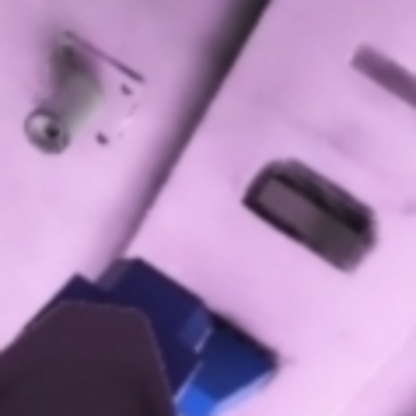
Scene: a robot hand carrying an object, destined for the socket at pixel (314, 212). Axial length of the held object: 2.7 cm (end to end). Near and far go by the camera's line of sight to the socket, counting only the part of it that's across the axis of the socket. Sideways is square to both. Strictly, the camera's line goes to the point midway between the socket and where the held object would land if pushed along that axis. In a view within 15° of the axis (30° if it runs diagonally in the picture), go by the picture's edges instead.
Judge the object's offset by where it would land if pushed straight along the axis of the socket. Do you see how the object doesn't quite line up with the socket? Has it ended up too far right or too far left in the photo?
It's ended up too far left.
